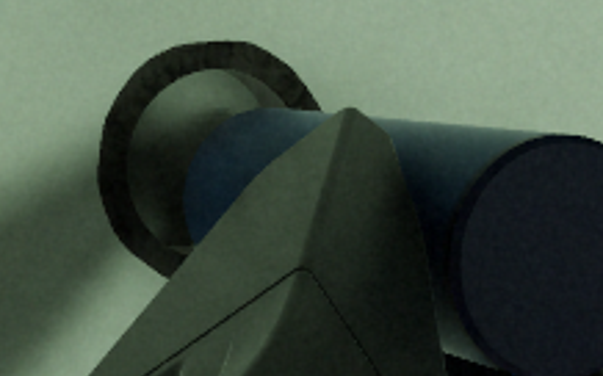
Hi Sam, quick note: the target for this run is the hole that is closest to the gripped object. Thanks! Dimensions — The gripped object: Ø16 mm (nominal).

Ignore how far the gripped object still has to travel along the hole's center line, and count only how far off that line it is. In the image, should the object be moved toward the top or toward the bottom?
Top
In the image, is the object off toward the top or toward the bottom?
Bottom
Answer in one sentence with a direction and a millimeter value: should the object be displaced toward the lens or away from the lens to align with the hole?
It should be displaced 4.5 mm toward the lens.
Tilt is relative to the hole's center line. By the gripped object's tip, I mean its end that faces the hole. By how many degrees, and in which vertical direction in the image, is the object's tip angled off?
3° down
